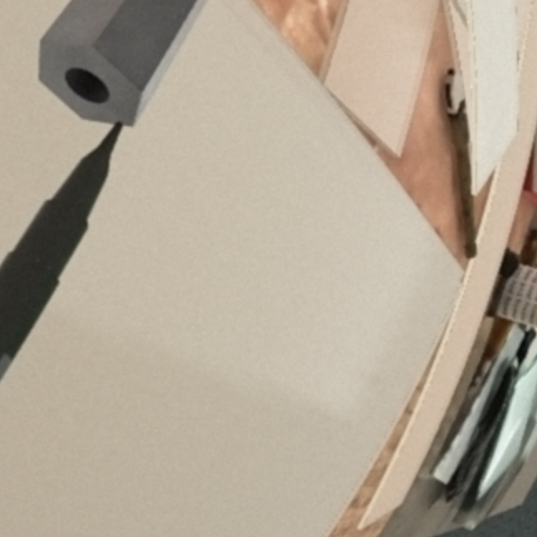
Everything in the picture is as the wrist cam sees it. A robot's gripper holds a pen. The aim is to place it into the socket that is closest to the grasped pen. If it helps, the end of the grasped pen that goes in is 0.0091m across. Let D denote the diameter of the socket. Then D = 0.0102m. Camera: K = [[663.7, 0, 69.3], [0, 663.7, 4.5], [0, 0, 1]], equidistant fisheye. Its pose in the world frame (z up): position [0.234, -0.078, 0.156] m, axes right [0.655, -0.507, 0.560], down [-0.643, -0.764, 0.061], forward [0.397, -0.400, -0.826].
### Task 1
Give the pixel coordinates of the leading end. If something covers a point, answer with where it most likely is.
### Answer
(121,120)
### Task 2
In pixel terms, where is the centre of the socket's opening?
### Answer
(86,86)
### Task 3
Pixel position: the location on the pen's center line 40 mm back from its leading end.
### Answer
(15,295)
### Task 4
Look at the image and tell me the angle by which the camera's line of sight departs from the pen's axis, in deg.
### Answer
57 degrees
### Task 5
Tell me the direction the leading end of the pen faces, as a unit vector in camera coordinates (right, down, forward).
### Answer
[0.47, -0.62, 0.63]
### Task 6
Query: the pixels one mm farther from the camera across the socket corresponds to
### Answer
2.6
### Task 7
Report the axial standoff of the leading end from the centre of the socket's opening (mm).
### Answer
4.4 mm
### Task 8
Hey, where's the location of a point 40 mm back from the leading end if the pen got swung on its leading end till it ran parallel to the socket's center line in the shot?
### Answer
(10,295)
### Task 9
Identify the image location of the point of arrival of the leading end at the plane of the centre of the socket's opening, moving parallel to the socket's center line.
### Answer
(131,104)
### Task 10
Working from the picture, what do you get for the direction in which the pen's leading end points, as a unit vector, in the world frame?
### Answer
[0.95, -0.01, -0.30]
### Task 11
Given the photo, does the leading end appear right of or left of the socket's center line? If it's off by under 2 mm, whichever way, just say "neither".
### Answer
Right
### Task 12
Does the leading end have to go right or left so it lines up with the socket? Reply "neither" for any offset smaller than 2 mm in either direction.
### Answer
Left
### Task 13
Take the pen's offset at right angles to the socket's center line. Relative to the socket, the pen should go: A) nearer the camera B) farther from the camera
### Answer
B
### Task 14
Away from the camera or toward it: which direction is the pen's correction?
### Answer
Away from the camera.
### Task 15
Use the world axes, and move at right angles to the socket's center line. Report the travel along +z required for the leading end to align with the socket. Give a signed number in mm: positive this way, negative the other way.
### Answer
-8.2
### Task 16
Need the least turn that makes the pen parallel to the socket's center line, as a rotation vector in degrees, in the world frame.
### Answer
[0, -3, 1]
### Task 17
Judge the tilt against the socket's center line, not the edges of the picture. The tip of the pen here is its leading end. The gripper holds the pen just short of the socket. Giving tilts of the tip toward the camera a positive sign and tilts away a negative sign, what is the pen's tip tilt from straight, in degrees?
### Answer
-2°
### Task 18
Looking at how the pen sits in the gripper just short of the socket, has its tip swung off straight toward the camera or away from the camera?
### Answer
Its tip has swung 2° away from the camera.
